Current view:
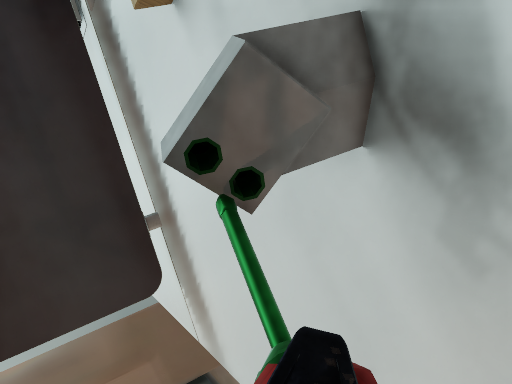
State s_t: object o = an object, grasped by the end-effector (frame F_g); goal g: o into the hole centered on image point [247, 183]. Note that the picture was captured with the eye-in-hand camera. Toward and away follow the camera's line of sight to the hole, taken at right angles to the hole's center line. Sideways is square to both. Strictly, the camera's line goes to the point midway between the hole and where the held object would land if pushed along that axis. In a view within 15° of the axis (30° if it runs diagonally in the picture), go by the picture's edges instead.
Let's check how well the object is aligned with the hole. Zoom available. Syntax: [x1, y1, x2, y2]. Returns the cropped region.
[150, 130, 290, 270]
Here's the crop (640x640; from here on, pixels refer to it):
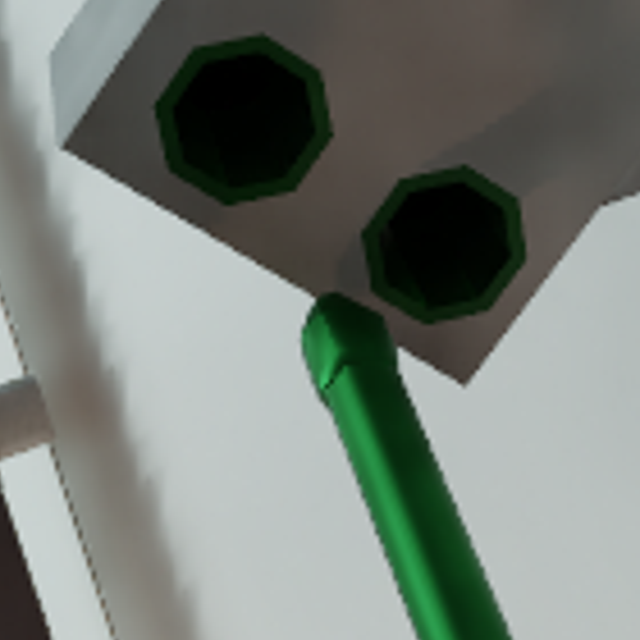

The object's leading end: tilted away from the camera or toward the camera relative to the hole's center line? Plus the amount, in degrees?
toward, 21.6°

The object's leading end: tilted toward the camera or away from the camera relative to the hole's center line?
toward
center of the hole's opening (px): [445, 246]
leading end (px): [328, 303]
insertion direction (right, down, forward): [-0.22, -0.38, 0.90]
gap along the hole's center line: 2 mm
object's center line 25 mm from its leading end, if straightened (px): [390, 464]
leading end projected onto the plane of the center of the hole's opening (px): [325, 293]
